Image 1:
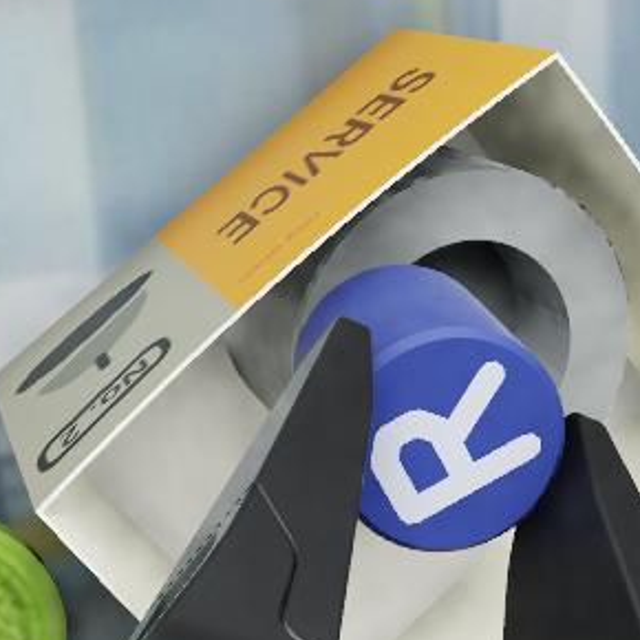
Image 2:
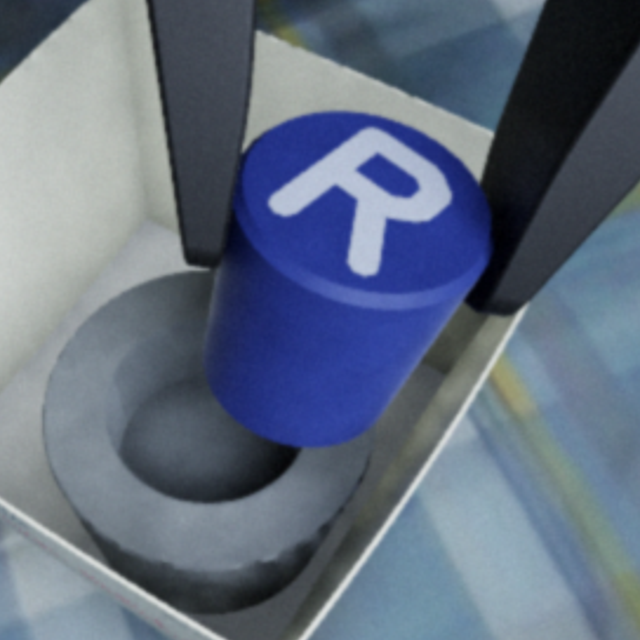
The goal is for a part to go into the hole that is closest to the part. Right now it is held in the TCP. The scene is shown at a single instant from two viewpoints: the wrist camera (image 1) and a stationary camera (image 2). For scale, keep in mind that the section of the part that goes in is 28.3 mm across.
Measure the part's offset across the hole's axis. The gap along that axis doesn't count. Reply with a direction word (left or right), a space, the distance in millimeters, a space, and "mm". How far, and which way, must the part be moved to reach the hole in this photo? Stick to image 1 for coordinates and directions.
right 14 mm
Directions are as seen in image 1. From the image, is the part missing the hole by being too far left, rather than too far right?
Yes
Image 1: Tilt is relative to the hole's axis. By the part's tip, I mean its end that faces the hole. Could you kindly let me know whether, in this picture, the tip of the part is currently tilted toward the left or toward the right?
The tip is tilted toward the right.
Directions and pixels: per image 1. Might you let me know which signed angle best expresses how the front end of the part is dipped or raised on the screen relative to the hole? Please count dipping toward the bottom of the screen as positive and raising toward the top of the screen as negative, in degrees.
-2.7°
